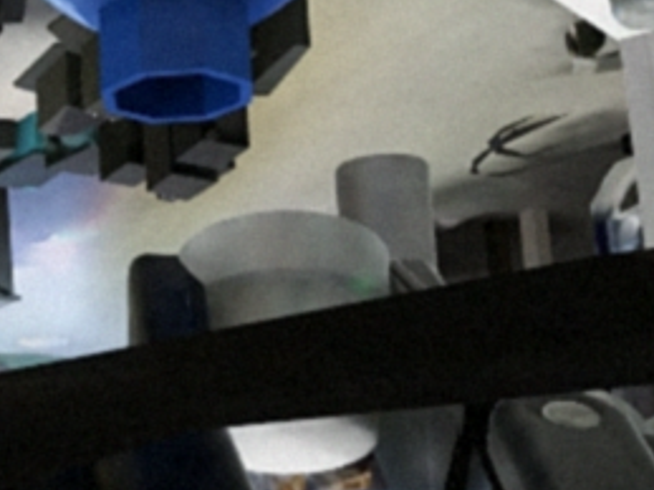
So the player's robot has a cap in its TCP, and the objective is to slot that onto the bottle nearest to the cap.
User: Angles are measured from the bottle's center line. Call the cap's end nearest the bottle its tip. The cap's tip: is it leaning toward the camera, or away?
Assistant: away
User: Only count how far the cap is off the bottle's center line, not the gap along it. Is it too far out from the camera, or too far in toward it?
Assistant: Too far in toward the camera, 2.4 mm.
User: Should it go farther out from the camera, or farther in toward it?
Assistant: Farther out from the camera, 2.4 mm.
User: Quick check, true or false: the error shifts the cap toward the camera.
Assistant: True
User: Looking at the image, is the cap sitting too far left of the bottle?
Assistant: No
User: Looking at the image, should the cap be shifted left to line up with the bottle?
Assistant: Yes
